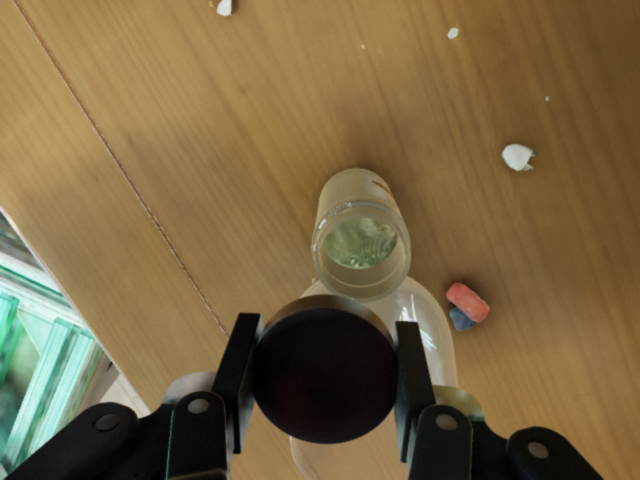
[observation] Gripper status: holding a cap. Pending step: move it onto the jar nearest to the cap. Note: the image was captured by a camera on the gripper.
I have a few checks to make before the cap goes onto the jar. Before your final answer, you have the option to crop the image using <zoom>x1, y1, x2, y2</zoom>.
<zoom>130, 120, 490, 480</zoom>
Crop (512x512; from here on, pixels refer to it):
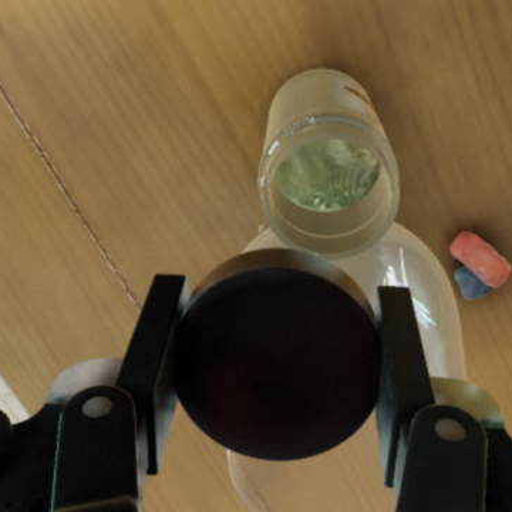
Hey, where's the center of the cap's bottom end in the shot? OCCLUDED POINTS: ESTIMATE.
(278, 340)
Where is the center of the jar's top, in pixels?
(330, 198)
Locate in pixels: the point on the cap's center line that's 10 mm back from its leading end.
(276, 364)
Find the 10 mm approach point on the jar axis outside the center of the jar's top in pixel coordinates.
(331, 212)
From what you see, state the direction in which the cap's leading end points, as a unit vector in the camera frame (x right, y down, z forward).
[0.05, -0.24, 0.97]
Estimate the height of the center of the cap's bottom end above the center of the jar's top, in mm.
45 mm
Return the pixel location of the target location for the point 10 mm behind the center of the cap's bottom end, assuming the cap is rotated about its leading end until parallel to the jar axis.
(277, 368)
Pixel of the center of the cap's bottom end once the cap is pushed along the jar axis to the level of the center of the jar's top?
(283, 249)
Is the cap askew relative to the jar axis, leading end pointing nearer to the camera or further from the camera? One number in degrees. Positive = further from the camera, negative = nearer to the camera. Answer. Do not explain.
+6
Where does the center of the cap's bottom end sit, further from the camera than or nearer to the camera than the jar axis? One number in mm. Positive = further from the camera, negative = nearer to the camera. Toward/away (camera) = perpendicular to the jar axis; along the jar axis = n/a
+16
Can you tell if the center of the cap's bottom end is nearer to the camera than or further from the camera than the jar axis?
further
